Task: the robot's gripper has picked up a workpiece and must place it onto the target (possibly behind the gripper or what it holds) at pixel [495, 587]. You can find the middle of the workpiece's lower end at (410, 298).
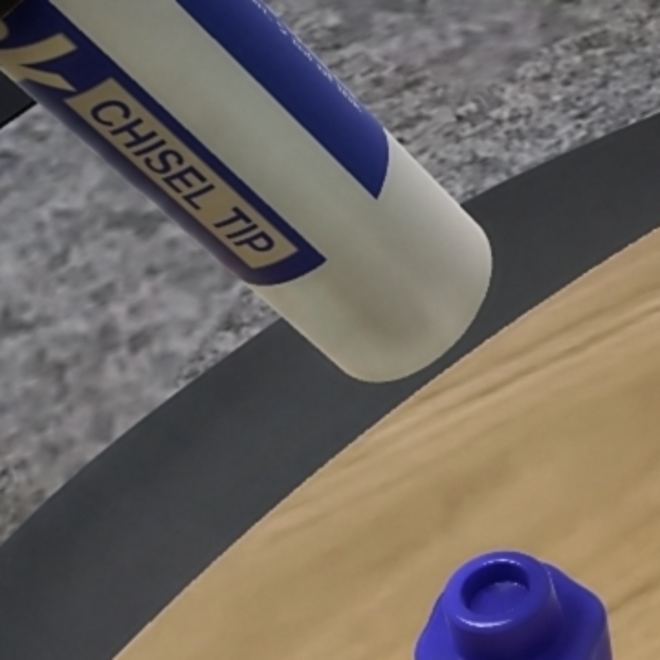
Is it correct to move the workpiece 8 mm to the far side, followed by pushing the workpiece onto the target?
No. That move goes the wrong way. Tilt the workpiece's top 22.1° right and 6.6° to the far side, pivoting on its leading end. Move the workpiece 8 mm to the near side. Then slide it straight on.
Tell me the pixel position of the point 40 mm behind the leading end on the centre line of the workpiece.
(121, 22)
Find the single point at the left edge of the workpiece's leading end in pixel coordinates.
(332, 350)
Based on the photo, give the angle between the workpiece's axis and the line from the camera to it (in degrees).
50.0°
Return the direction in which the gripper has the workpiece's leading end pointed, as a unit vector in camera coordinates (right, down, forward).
[0.58, 0.40, 0.71]
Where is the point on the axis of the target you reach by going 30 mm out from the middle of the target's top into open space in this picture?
(424, 355)
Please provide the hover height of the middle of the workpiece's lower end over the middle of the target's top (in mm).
30 mm
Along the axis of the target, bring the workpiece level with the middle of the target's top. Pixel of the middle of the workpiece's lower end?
(482, 534)
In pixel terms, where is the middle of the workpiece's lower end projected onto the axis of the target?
(422, 351)
